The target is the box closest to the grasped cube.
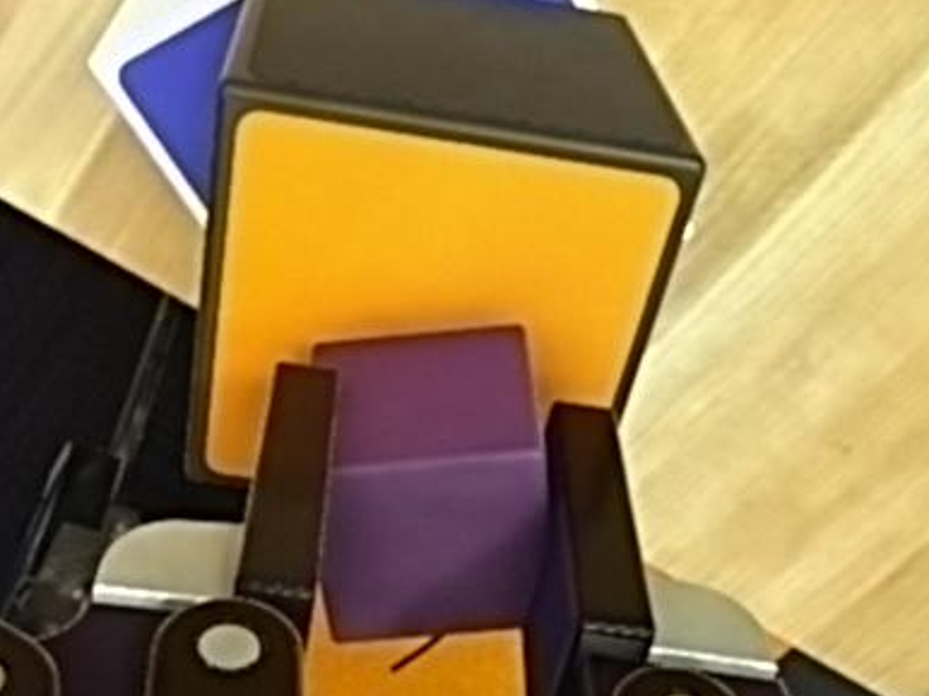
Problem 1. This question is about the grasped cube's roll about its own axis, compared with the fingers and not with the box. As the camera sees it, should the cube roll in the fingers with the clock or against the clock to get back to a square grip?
with the clock
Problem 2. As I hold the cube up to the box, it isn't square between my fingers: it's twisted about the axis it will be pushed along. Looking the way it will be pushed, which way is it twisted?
Counterclockwise
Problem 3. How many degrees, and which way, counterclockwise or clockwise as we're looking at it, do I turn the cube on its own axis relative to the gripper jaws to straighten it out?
15.8 degrees clockwise
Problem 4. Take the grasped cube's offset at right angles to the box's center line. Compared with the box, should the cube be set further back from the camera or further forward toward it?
Further forward
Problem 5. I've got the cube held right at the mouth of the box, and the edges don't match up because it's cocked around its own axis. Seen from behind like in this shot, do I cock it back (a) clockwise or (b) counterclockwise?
a
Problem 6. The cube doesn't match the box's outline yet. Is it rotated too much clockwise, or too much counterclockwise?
It's rotated too much counterclockwise.
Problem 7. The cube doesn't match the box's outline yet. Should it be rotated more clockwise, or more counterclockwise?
It should be rotated more clockwise.
